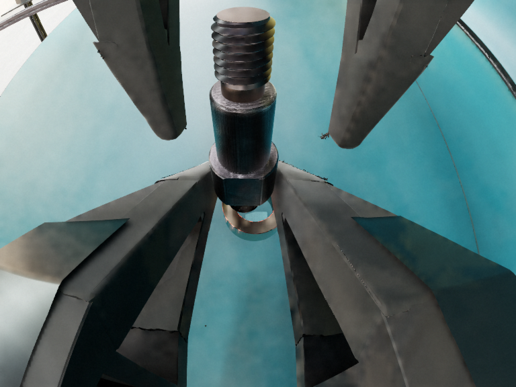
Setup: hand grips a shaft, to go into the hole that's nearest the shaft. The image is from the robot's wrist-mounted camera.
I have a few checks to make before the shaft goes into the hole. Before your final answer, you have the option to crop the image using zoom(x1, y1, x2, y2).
zoom(180, 120, 330, 270)
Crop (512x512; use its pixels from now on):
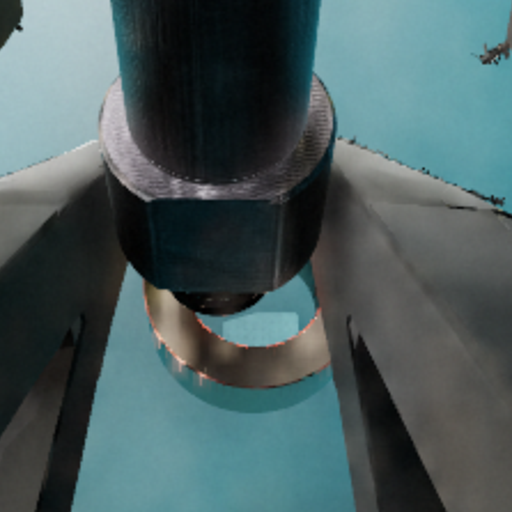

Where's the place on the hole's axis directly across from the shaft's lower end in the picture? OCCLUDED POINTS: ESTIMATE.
(256, 273)

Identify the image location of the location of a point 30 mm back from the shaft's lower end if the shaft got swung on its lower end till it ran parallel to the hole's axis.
(217, 117)

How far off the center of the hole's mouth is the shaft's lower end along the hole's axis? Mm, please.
2 mm

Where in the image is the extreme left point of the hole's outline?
(185, 277)

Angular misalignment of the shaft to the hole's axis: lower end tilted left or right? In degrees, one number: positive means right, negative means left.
1

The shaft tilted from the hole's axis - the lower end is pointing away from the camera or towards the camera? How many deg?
Towards, 6°

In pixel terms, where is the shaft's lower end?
(217, 273)

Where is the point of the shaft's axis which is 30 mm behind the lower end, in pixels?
(214, 86)

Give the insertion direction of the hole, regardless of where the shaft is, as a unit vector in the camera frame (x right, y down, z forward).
[-0.05, 0.43, 0.90]

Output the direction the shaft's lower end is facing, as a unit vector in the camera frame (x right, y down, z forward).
[-0.04, 0.52, 0.85]

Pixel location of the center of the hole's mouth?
(255, 280)
